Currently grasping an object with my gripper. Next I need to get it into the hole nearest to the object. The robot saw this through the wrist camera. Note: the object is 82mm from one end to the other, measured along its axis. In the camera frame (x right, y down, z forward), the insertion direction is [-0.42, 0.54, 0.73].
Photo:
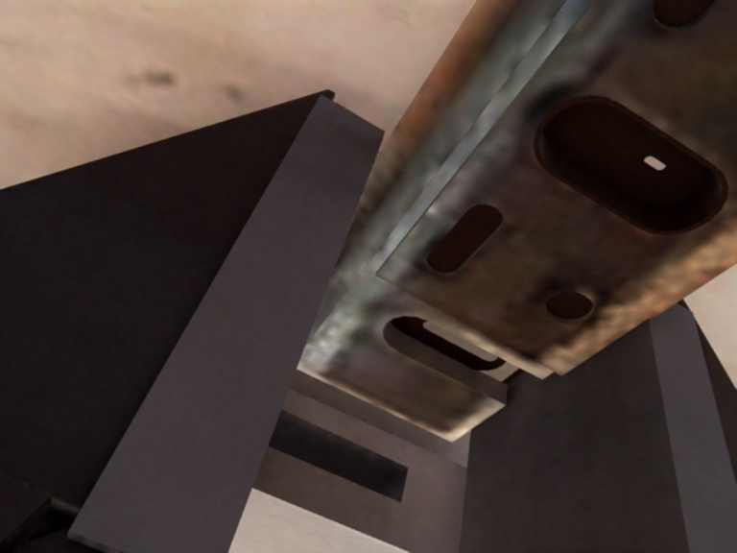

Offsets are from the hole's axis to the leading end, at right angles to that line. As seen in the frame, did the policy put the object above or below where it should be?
Above

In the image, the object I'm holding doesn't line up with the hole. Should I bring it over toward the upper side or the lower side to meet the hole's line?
lower

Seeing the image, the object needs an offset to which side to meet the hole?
The left

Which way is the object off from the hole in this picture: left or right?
right

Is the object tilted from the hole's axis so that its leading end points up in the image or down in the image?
Down

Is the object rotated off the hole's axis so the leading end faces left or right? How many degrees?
Left, 2 degrees

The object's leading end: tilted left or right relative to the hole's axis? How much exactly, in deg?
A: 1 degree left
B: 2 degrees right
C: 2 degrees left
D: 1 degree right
C

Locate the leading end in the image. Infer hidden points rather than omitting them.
(360, 388)

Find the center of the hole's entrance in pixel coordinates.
(310, 442)

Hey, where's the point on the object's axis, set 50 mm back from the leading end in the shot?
(719, 33)

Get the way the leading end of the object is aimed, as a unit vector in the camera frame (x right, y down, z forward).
[-0.45, 0.56, 0.70]

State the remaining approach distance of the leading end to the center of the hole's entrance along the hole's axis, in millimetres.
13.1 mm

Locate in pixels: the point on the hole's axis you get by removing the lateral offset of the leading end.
(349, 404)

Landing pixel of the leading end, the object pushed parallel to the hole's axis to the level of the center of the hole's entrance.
(321, 427)
